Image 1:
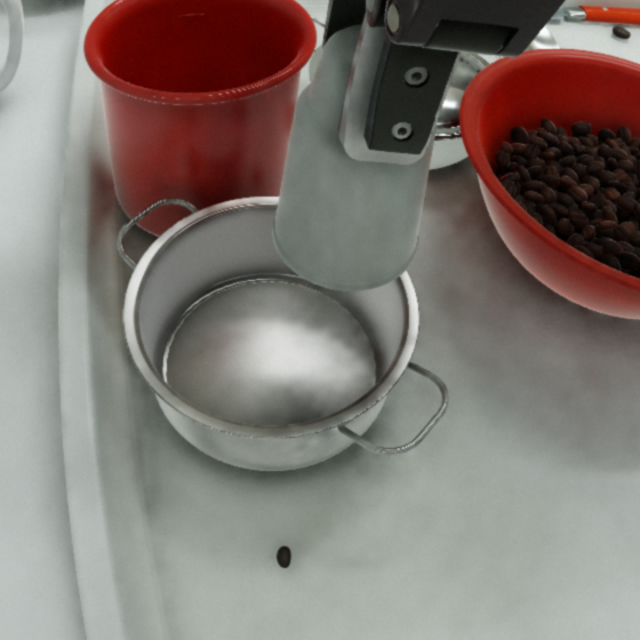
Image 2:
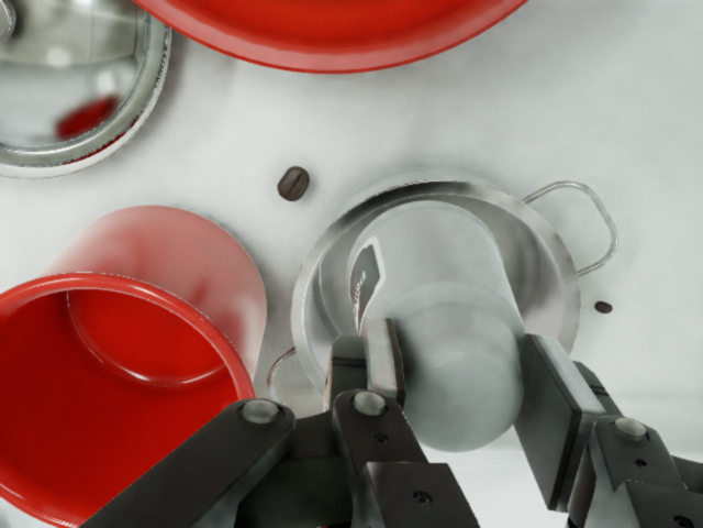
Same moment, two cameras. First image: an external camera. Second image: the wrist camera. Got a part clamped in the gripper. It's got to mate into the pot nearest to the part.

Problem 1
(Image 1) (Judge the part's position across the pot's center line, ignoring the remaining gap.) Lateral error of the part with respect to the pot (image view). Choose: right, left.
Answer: Right
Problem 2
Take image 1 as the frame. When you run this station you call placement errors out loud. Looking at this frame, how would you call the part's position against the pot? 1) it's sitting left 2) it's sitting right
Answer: 2
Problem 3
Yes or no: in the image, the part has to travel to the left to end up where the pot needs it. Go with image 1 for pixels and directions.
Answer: Yes
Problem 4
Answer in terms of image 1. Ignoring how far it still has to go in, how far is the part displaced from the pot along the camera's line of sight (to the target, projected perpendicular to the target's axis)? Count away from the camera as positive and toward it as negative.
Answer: +14 mm
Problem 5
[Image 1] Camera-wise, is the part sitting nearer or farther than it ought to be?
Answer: farther
